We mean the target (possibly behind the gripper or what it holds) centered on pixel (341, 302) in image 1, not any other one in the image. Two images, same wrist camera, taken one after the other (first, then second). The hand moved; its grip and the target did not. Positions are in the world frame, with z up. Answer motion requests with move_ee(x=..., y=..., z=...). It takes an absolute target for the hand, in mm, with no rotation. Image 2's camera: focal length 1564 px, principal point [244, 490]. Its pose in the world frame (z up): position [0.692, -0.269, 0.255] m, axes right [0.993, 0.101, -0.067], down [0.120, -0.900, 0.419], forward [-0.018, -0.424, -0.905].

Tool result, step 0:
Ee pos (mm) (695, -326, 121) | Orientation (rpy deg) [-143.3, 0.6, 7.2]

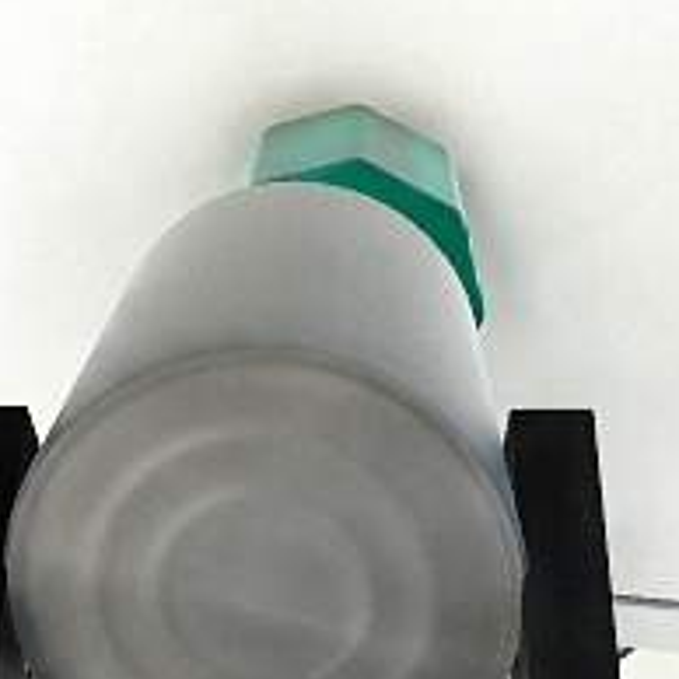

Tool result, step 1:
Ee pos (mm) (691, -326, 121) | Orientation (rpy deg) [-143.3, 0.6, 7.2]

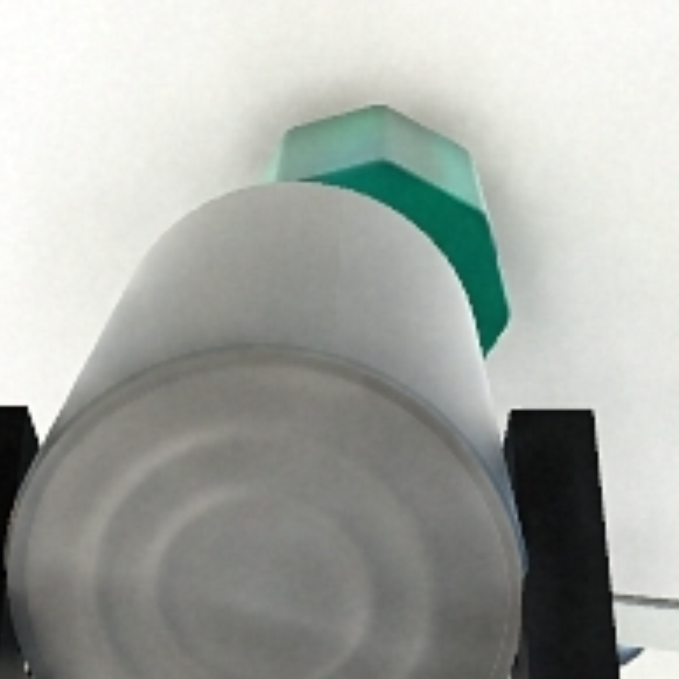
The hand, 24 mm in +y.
move_ee(x=691, y=-302, z=121)
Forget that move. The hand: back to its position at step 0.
move_ee(x=695, y=-326, z=121)
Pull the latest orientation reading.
[-143.3, 0.6, 7.2]
